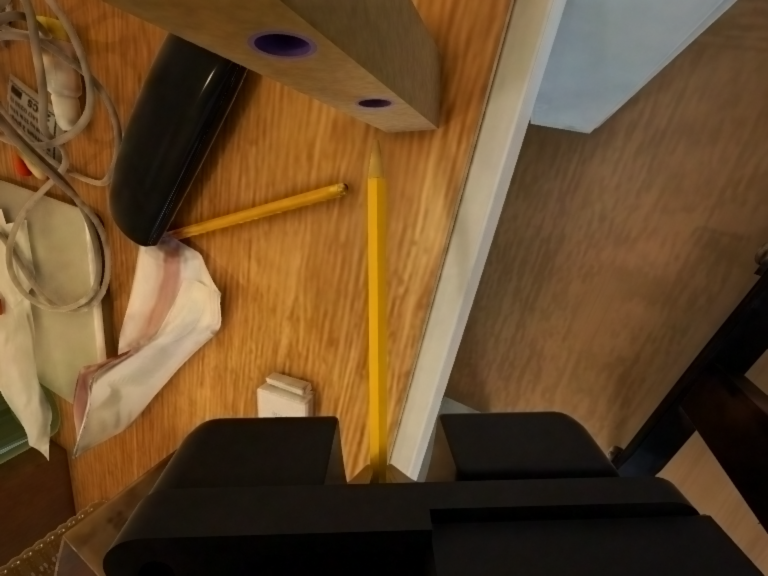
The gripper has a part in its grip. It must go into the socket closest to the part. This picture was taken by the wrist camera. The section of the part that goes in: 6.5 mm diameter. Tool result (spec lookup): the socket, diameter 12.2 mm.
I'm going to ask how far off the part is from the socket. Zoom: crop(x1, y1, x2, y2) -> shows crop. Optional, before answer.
crop(320, 70, 470, 220)
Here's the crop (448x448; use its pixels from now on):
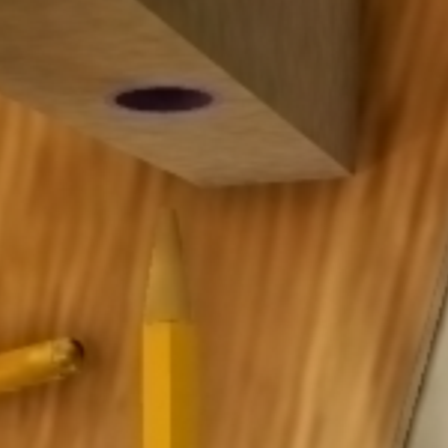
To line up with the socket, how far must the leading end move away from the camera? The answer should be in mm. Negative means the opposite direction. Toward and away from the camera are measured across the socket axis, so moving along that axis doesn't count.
+1.8
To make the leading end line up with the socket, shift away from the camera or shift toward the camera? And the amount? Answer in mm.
away, 1.8 mm
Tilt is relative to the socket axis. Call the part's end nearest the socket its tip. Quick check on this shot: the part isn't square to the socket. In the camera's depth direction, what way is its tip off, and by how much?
Away from the camera, 12.0°
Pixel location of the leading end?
(167, 210)
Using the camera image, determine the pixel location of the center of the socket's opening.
(164, 100)
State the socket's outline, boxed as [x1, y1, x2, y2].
[114, 87, 214, 112]
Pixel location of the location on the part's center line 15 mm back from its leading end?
(168, 332)
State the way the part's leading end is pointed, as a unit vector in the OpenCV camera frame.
[-0.01, -1.00, -0.05]
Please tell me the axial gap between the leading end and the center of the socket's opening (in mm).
12.9 mm
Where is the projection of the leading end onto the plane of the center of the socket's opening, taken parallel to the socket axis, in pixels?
(165, 96)
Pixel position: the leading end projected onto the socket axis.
(166, 212)
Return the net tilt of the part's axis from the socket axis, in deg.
12.0°
